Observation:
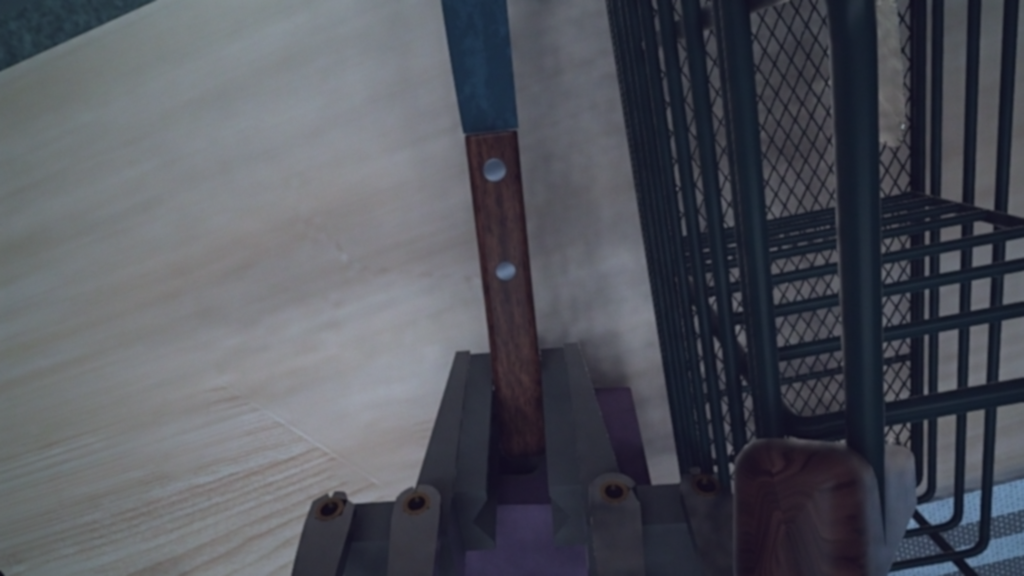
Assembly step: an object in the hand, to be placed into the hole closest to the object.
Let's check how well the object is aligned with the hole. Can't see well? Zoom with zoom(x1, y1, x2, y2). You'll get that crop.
zoom(400, 240, 650, 490)
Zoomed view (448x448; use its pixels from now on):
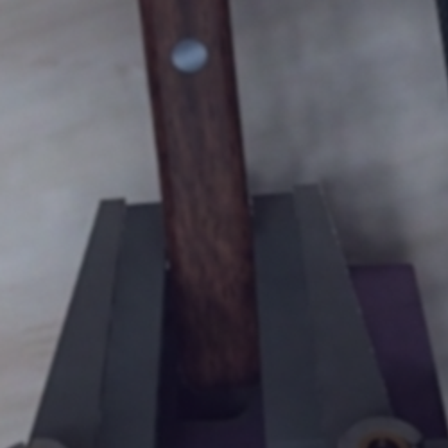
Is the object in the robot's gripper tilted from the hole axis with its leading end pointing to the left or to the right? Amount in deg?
Right, 1°
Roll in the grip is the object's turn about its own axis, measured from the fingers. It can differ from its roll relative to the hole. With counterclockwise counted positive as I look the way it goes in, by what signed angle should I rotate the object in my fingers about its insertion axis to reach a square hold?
-3°
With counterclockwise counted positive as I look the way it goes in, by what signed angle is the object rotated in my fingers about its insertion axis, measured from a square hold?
3°
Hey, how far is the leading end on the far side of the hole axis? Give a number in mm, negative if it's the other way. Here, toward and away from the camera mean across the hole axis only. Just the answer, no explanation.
2.3
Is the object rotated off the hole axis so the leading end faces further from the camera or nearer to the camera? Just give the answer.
Further
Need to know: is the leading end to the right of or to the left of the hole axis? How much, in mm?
Right, 5.3 mm
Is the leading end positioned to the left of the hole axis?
No
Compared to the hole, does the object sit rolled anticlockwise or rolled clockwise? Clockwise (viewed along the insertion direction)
Anticlockwise
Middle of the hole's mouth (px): [196, 395]
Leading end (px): [225, 380]
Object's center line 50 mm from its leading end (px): [196, 119]
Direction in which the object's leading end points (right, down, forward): [0.10, 0.94, 0.34]
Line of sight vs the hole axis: 55°
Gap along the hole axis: 0.9 mm
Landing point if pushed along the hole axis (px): [225, 385]
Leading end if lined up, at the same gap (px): [196, 391]
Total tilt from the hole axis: 2°
